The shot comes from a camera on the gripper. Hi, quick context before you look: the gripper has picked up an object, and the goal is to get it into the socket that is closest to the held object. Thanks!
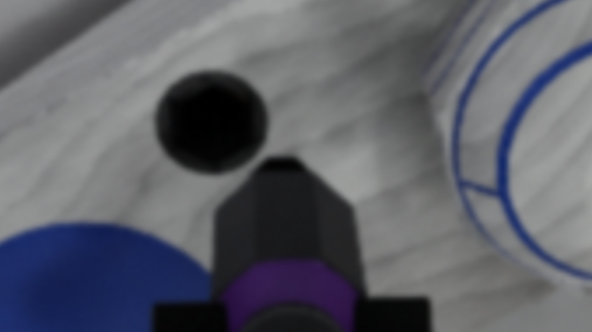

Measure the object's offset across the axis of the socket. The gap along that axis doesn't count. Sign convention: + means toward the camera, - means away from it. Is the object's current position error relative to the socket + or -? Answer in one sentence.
The error is +.
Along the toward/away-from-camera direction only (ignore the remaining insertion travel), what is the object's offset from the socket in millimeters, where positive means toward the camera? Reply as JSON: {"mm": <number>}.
{"mm": 2}
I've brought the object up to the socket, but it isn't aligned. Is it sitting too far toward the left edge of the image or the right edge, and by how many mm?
The right edge, 8 mm
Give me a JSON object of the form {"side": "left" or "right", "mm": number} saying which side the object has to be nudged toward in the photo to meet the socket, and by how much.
{"side": "left", "mm": 8}
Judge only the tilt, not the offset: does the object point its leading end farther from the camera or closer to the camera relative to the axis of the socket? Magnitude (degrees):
1° farther
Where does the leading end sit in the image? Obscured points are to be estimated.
[281, 178]
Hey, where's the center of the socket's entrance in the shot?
[211, 123]
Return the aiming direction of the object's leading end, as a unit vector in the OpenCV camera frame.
[-0.02, -0.38, 0.92]
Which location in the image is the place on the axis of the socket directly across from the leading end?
[209, 195]
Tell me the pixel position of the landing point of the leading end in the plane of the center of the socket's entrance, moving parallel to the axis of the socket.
[276, 107]
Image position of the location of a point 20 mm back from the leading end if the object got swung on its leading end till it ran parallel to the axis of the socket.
[287, 265]
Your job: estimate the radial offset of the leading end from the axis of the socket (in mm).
8
